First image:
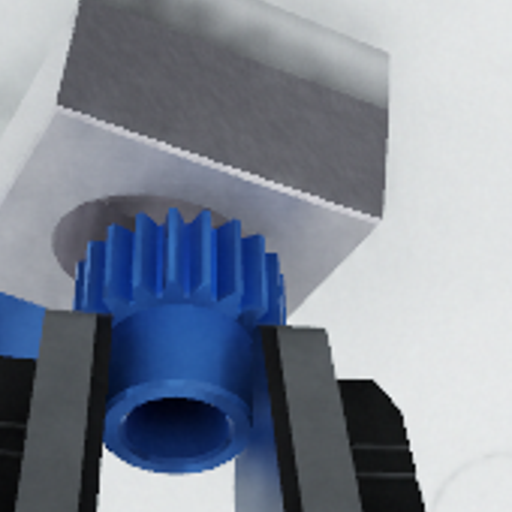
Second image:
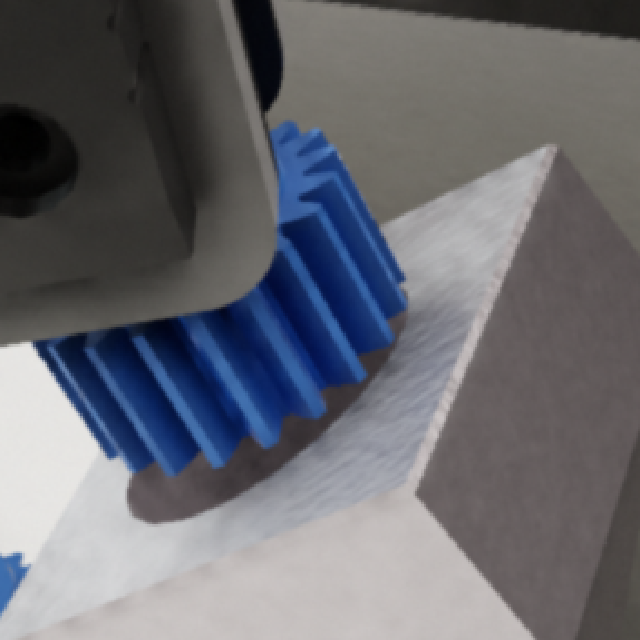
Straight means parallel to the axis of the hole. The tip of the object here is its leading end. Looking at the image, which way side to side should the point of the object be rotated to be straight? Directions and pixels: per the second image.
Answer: Right

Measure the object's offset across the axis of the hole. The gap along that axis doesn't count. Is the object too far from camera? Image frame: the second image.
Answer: No

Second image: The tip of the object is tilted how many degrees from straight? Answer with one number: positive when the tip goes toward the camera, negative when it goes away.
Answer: -10°

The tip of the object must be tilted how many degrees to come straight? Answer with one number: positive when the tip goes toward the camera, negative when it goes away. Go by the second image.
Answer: +10°

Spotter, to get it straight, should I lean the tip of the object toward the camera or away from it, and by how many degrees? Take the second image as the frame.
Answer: Toward the camera, 10°

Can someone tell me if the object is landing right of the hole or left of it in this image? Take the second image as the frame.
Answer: It's landing right of it.

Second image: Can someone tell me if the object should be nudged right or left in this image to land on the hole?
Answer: It should be nudged left.
